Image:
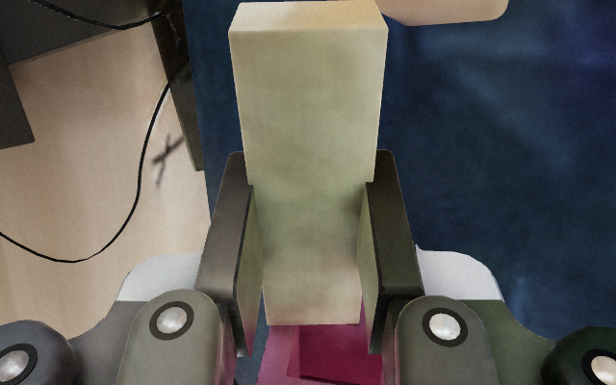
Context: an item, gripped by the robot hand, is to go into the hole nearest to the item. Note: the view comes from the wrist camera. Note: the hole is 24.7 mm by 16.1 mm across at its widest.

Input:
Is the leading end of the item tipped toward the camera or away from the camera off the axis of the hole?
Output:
toward
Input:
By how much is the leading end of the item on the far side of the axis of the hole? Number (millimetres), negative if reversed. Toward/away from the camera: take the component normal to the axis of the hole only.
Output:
+14
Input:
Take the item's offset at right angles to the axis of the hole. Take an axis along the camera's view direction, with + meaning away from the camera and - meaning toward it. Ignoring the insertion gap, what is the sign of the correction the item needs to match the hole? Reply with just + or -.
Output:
-
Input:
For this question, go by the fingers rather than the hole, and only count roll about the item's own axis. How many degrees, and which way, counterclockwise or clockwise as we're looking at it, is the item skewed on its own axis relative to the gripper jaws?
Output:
2 degrees counterclockwise
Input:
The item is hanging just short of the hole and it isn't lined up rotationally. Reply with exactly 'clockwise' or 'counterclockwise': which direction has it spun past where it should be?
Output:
counterclockwise
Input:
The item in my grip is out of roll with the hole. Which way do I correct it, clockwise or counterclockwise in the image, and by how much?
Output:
Clockwise, by 10°.
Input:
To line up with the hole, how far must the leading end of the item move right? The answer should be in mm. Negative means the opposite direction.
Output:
+8
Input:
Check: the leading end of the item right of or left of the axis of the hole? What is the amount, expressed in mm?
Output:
8 mm left
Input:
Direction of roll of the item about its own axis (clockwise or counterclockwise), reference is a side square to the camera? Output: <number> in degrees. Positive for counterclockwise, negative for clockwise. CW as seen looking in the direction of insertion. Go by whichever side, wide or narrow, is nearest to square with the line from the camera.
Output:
0
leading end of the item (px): (312, 300)
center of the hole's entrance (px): (340, 352)
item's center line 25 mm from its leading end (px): (311, 235)
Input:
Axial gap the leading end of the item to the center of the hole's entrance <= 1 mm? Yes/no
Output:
yes
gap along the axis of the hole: 1 mm
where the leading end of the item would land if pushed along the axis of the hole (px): (312, 302)
